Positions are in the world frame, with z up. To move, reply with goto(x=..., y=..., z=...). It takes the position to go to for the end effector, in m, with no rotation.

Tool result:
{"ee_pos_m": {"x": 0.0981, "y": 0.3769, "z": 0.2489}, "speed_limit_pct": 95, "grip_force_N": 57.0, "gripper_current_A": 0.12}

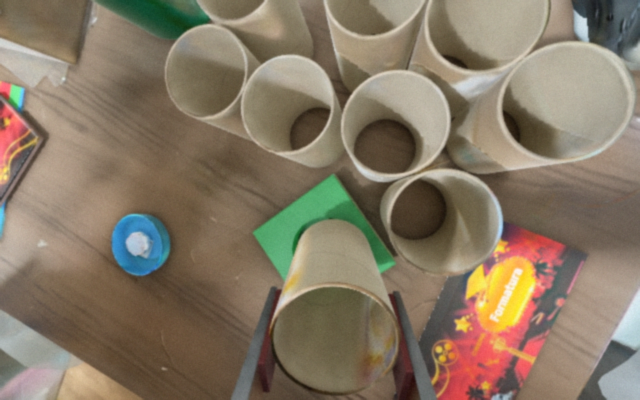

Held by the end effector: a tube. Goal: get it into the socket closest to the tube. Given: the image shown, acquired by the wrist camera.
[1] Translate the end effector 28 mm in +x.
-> goto(x=0.1261, y=0.3769, z=0.2489)
